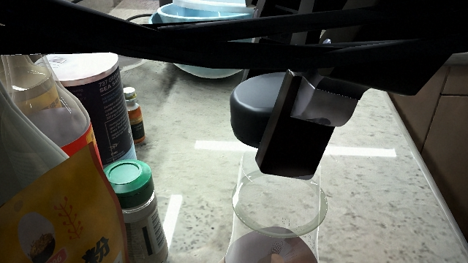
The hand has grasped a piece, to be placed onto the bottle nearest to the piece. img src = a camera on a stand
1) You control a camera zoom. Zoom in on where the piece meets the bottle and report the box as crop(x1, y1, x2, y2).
crop(170, 70, 350, 250)
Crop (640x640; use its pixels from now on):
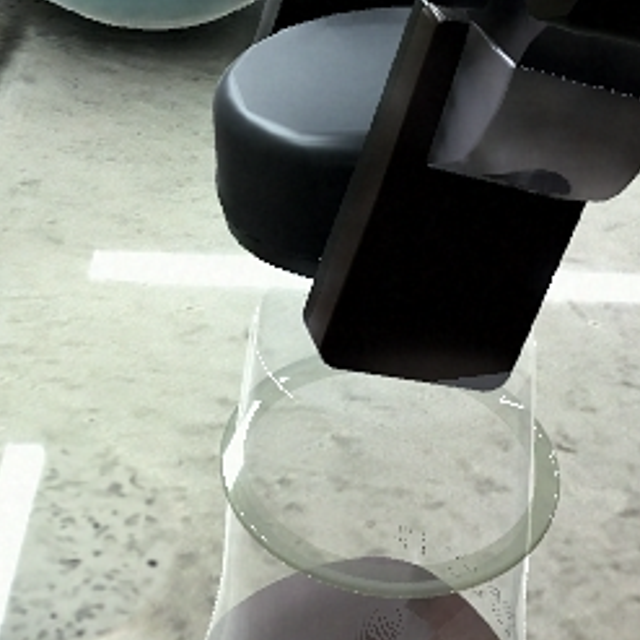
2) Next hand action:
Swing the piece's top 7.0° right and 3.3° toward the camera, pivoting on its lower end. Shift the piece 18.5 mm toward the camera. Then slide it straight on.
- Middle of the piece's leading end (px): [390, 194]
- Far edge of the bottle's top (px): [397, 246]
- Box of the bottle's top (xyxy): [250, 246, 536, 428]
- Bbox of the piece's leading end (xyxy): [223, 117, 562, 288]
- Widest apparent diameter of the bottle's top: 288 px
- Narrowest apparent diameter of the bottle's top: 180 px
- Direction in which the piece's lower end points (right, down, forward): [0.12, 0.86, 0.50]
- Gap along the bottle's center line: 5.2 mm
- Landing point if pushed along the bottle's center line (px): [387, 231]
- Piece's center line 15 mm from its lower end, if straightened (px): [398, 80]
